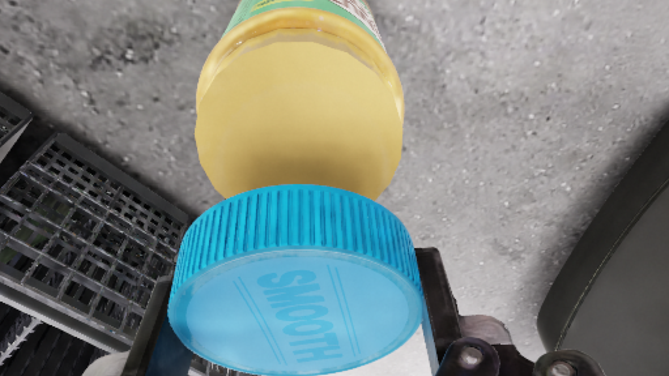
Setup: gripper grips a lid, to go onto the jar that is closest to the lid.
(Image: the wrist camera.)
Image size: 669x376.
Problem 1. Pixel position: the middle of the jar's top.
(300, 146)

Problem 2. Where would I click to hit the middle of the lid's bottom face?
(300, 265)

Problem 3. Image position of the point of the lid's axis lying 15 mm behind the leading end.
(300, 307)

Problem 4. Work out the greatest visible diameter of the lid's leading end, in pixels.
234

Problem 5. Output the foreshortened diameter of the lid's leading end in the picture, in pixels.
140

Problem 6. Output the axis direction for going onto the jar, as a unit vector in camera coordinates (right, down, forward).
[-0.07, -0.57, 0.82]

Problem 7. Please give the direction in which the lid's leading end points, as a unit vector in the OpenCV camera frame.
[-0.07, -0.75, 0.66]

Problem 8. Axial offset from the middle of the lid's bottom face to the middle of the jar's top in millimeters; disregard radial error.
26.2 mm

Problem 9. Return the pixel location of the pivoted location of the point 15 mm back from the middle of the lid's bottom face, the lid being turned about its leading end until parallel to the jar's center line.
(299, 299)

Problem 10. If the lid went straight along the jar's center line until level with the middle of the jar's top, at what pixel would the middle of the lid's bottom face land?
(301, 217)

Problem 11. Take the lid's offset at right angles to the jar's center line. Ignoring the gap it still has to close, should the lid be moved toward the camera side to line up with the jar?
Yes

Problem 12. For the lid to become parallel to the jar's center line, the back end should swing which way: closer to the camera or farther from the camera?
closer
